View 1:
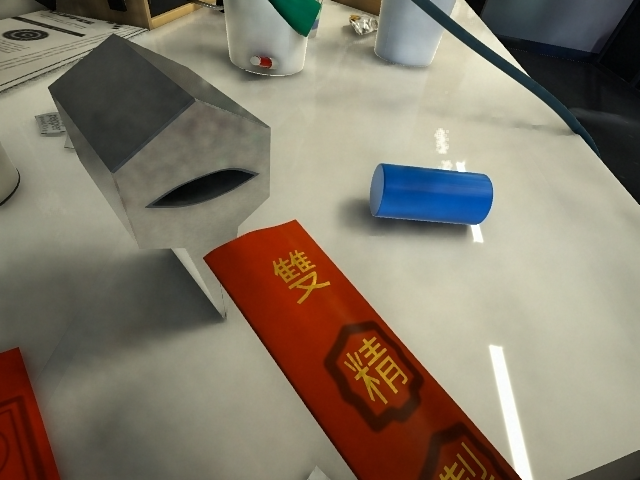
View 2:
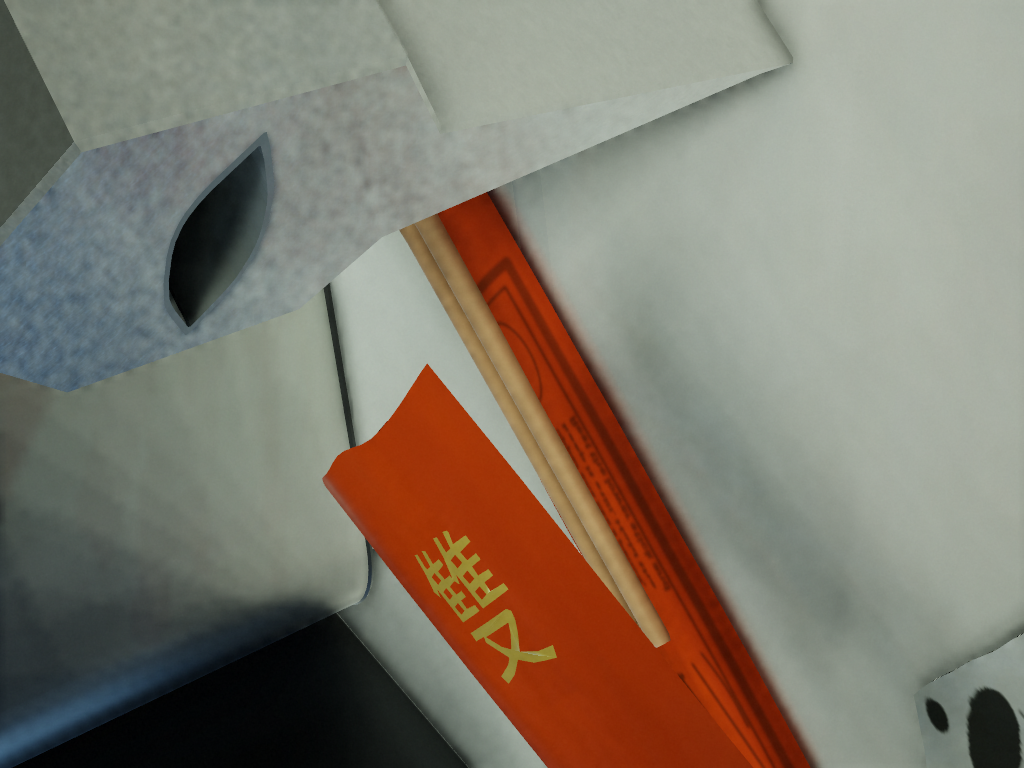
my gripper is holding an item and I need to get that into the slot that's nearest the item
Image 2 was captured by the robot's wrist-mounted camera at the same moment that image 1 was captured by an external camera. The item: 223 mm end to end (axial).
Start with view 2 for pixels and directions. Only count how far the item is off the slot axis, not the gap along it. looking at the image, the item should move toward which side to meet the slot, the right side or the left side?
the left side
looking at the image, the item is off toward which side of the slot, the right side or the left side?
the right side
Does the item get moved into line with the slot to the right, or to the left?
left
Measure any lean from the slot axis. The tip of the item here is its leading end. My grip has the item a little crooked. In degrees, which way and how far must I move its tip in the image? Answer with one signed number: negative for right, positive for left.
-11°
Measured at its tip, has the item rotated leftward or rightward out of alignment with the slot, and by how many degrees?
Leftward, 11°
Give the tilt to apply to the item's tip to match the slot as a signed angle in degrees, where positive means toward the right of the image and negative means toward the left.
+11°
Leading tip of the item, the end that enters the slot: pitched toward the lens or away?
Toward the lens
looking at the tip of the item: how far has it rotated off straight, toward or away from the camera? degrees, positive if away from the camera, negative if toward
-4°
